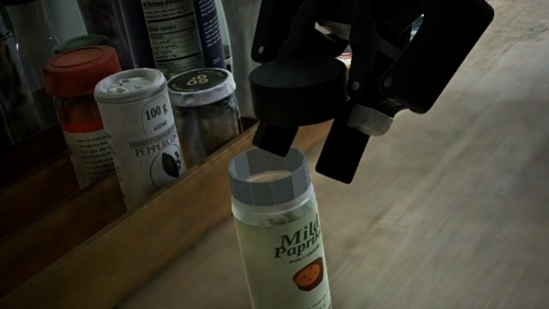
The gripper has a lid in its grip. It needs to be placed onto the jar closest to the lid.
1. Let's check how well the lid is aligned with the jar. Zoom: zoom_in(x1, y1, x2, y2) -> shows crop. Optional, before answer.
zoom_in(170, 9, 470, 309)
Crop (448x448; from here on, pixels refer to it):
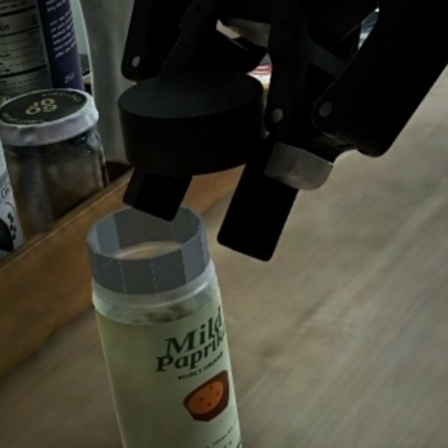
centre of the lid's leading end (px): (196, 148)
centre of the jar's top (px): (145, 229)
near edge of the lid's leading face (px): (203, 176)
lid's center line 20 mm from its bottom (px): (190, 92)
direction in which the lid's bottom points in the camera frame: [0.13, 0.90, 0.43]
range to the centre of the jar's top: 37.2 cm
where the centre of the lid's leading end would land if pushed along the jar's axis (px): (207, 228)
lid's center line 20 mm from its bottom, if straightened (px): (189, 92)

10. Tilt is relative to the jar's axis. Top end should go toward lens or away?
toward

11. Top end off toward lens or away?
away

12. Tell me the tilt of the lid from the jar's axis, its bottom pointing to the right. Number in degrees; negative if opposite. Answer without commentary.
-0.9

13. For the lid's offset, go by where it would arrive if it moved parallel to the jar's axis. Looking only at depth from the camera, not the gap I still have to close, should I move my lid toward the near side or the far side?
Toward the far side.

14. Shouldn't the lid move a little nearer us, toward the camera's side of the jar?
No
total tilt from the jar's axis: 2.2°
